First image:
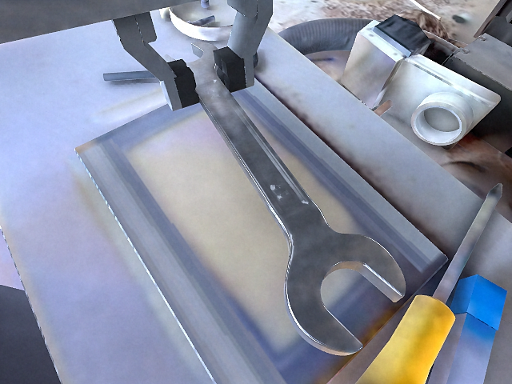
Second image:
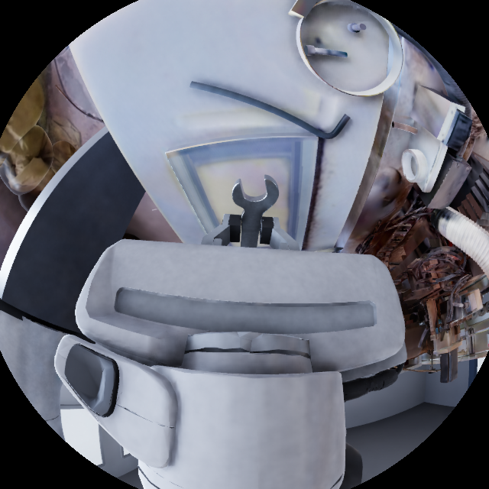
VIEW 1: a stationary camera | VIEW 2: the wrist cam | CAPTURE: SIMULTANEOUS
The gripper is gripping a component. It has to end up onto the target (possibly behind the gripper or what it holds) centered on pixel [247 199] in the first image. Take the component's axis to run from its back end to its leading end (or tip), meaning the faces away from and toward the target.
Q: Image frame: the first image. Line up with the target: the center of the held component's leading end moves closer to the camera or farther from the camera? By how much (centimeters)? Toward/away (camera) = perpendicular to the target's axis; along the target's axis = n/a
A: Closer, 0.06 cm
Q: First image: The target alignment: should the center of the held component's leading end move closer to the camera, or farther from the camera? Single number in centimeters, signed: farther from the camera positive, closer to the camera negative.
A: -0.06
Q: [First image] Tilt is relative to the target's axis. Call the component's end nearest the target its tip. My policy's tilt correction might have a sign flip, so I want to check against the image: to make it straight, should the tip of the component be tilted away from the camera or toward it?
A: The tip should be tilted away from the camera.
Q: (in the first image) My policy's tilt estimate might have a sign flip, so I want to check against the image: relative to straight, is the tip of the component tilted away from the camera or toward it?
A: The tip is tilted toward the camera.
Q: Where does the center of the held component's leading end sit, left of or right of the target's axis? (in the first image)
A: Left
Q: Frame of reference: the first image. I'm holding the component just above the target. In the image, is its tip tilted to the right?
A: Yes
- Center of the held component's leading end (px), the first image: (243, 148)
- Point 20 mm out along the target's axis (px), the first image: (247, 182)
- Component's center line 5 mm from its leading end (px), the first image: (243, 140)
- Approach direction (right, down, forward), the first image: [-0.03, 0.47, 0.88]
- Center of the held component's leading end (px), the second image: (247, 250)
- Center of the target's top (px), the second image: (251, 214)
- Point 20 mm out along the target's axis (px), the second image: (250, 227)
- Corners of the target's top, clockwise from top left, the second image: (163, 152), (319, 135), (300, 253), (218, 255)
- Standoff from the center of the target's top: 5.12 cm
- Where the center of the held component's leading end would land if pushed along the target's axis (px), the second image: (249, 213)
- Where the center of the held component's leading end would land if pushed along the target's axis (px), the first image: (244, 198)
